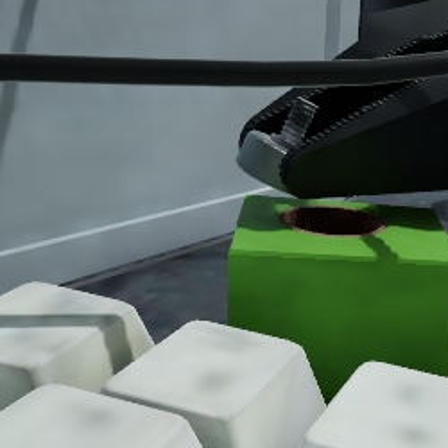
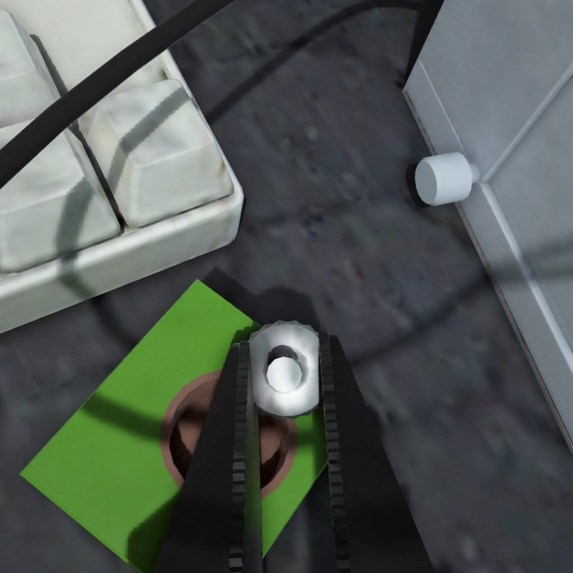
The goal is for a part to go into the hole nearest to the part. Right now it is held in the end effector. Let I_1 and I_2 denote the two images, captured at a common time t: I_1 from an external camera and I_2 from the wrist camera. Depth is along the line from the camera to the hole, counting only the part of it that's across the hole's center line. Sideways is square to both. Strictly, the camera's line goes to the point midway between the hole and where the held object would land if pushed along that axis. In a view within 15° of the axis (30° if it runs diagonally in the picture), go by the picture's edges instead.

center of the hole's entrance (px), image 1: [333, 220]
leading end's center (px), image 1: [270, 179]
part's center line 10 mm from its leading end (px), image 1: [299, 119]
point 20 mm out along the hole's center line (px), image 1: [341, 86]
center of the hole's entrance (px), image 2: [229, 435]
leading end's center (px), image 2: [287, 367]
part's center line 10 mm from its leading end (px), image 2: [285, 372]
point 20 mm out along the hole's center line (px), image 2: [246, 392]
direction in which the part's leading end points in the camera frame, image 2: [0.03, 0.07, 1.00]
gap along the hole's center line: 5.3 mm
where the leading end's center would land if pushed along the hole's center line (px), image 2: [281, 379]
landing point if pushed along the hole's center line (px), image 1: [269, 214]
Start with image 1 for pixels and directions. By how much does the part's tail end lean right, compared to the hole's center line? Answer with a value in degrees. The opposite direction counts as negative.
22
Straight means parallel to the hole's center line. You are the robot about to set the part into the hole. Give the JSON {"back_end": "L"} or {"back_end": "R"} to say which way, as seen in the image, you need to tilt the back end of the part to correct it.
{"back_end": "L"}
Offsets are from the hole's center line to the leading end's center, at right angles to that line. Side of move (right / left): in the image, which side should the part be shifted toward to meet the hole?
Right
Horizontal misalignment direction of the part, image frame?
left
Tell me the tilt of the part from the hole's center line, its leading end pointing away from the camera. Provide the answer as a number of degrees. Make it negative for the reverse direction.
-4
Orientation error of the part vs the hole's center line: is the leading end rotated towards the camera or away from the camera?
towards
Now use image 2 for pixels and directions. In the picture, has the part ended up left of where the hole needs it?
No
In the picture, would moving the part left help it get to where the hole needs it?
Yes
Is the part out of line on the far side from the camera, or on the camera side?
On the far side from the camera, 9.0 mm.
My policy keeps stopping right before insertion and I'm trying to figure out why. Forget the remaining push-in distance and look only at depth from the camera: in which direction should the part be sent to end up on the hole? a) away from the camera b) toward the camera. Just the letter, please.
b
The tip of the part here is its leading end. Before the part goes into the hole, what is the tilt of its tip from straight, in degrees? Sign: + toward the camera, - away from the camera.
-23°
